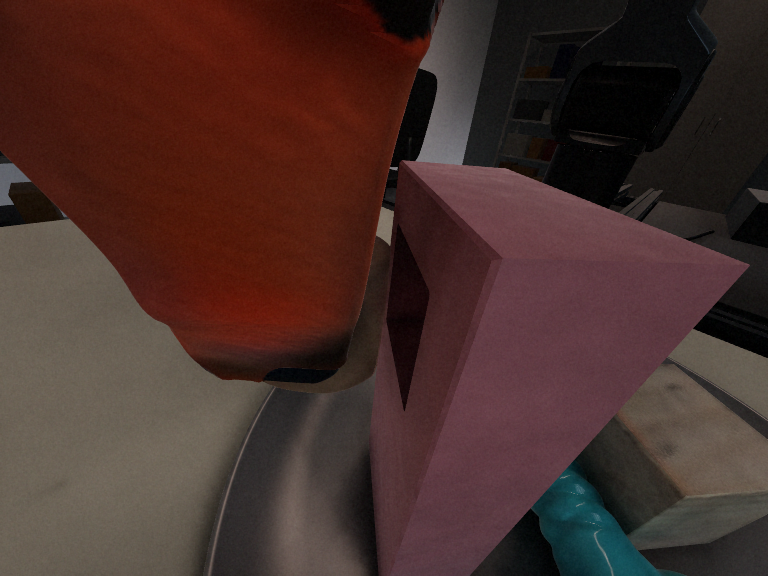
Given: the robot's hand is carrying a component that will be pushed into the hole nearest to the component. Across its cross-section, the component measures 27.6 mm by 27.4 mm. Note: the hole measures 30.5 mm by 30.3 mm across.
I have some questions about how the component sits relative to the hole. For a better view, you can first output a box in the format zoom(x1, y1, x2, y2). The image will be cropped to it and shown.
zoom(230, 150, 540, 460)
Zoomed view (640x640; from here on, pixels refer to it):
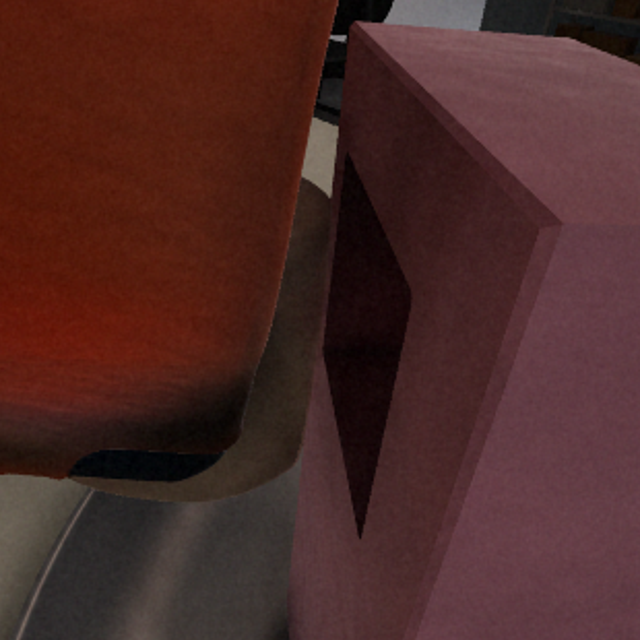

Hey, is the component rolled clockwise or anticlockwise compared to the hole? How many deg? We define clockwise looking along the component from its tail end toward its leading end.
1° anticlockwise

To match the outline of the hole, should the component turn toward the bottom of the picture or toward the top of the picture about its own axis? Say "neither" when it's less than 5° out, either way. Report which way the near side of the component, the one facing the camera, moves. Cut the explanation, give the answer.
neither

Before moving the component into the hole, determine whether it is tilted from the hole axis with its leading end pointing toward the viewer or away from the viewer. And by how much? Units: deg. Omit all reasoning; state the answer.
6° toward

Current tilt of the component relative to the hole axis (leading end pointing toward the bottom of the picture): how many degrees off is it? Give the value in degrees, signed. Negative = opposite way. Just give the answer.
7

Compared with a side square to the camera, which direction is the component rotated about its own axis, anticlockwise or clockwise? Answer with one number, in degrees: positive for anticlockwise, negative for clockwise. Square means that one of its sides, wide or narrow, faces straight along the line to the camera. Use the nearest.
-35

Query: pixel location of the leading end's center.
(315, 329)

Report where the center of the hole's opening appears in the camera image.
(352, 332)

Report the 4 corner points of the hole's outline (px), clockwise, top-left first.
(346, 148), (413, 295), (360, 544), (322, 350)

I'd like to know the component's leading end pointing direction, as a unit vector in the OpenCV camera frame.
[0.99, 0.13, 0.03]

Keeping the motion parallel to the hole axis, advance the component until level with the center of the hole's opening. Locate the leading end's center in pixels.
(352, 329)
